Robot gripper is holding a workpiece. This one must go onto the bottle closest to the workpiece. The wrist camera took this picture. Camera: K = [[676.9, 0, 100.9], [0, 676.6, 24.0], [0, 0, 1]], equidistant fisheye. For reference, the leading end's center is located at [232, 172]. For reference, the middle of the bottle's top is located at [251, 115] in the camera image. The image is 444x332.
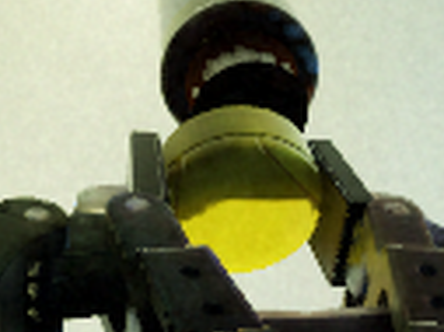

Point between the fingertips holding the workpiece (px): [227, 170]
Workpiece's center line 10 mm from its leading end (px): [237, 198]
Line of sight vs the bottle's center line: 28 degrees
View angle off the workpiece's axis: 39 degrees
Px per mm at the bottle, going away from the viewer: 3.2
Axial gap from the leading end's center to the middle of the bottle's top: 19.8 mm
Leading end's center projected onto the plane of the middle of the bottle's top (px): [225, 134]
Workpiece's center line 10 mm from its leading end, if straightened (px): [236, 194]
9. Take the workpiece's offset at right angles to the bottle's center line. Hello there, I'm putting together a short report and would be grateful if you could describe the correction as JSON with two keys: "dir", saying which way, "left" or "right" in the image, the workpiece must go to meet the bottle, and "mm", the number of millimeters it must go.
{"dir": "right", "mm": 7.9}
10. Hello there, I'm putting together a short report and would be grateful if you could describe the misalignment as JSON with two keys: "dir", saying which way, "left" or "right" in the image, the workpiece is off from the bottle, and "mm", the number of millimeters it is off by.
{"dir": "left", "mm": 7.9}
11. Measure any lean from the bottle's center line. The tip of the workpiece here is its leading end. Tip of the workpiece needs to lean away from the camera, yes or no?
Yes
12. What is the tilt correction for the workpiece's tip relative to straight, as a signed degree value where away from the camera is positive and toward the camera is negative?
+7°
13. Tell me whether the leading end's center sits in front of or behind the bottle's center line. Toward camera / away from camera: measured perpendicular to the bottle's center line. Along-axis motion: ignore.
Behind
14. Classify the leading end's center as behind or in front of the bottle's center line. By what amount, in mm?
3.7 mm behind
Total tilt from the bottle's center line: 7 degrees
